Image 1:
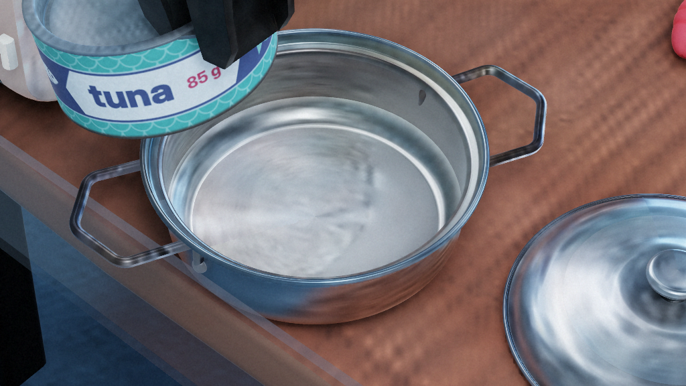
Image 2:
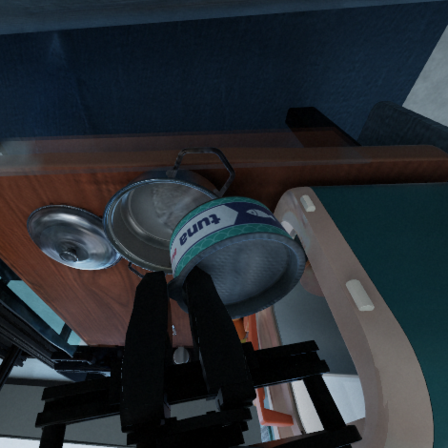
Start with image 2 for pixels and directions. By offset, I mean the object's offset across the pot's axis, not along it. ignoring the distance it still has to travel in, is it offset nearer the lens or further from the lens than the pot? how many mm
nearer the lens, 23.5 mm
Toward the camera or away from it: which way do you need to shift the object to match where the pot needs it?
Away
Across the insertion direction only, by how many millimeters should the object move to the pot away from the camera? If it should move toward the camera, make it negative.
+23.5 mm
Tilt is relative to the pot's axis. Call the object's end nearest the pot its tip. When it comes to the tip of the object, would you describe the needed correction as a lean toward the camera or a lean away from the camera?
Toward
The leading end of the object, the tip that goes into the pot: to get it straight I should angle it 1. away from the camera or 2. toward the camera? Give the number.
2
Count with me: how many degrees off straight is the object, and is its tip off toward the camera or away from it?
5.5 degrees, away from the camera.
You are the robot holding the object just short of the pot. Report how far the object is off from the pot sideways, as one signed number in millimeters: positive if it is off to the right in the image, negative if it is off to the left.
+35.7 mm
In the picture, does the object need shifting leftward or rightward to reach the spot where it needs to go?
It needs shifting leftward.
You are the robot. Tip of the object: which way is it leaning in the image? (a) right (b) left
b
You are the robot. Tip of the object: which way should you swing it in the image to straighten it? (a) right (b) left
a
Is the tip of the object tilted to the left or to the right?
The tip is tilted to the left.
